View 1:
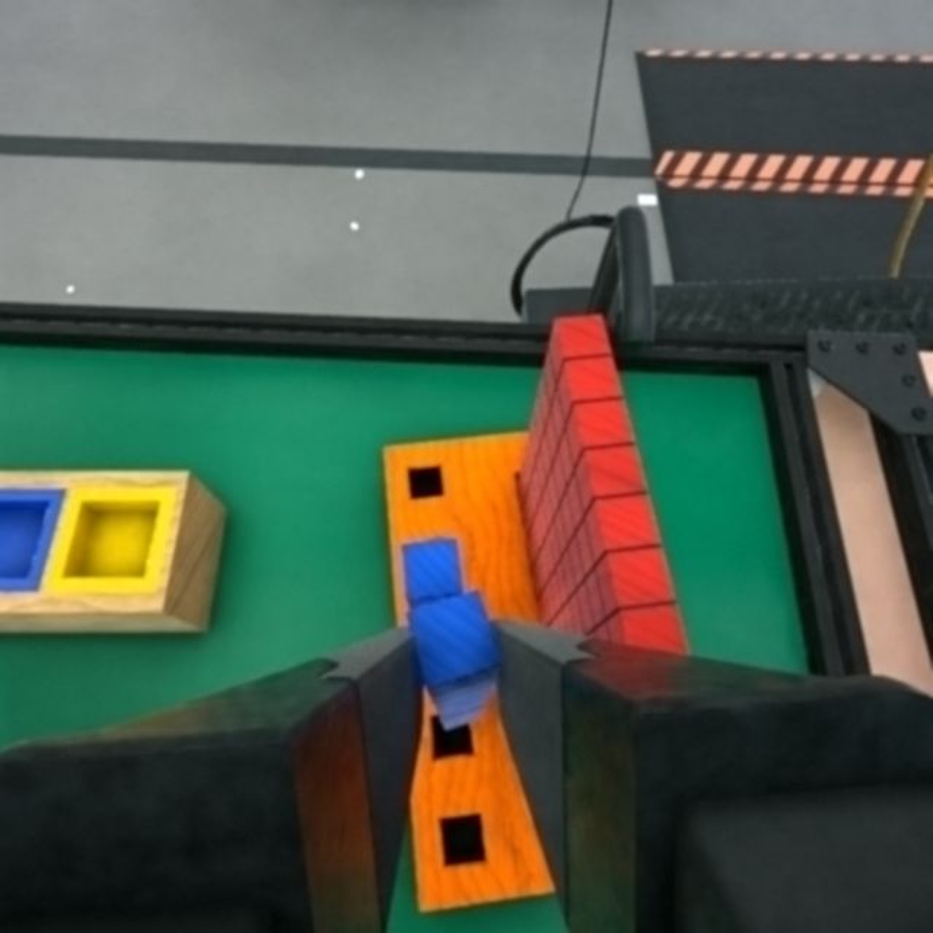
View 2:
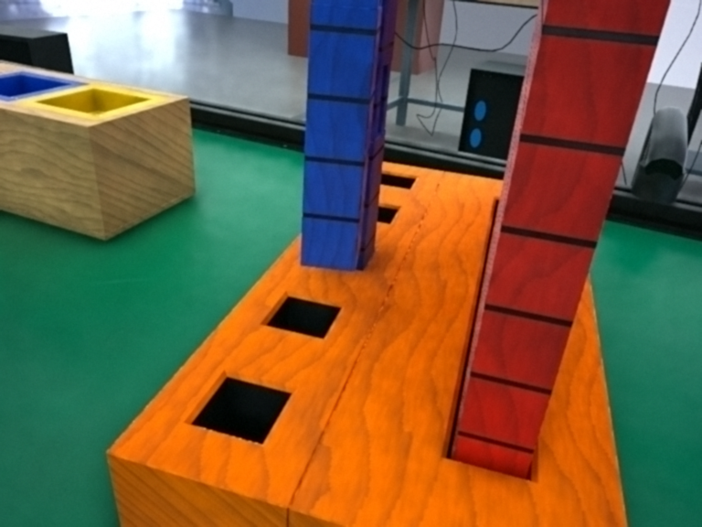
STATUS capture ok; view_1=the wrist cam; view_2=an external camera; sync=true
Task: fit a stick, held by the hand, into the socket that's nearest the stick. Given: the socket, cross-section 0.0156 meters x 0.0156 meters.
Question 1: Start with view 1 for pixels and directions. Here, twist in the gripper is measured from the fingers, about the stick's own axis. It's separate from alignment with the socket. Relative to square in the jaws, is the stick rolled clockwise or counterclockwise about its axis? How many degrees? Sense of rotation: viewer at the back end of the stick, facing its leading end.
counterclockwise, 13.3 deg

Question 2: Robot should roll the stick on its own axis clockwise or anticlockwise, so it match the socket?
clockwise

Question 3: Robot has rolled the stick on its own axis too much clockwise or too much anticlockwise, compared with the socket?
anticlockwise

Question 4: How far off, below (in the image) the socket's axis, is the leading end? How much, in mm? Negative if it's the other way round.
-10.0

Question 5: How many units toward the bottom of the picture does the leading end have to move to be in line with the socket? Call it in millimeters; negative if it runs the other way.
+10.0

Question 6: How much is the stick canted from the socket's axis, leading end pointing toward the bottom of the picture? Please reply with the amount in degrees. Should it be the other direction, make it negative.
+2.0

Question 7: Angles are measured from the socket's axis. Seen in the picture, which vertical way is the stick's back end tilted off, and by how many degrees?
Up, 2.0°
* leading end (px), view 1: (457,705)
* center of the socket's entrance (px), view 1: (451,734)
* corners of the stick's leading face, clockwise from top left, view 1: (434,692), (469,681), (480,718), (445,730)
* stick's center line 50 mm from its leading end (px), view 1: (456,691)
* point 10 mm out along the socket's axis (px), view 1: (451,734)
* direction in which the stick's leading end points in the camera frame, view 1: [-0.01, 0.44, 0.90]
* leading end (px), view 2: (331,257)
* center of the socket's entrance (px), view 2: (304,313)
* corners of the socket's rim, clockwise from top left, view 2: (287,291), (344,304), (324,338), (262,323)
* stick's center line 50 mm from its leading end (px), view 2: (344,56)
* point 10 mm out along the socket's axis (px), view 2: (305,280)
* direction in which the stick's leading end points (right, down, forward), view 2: [-0.08, 0.89, 0.45]
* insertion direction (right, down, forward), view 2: [-0.06, 0.87, 0.48]
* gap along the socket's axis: 12.5 mm
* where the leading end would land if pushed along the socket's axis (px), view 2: (328,297)
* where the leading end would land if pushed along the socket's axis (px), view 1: (457,707)
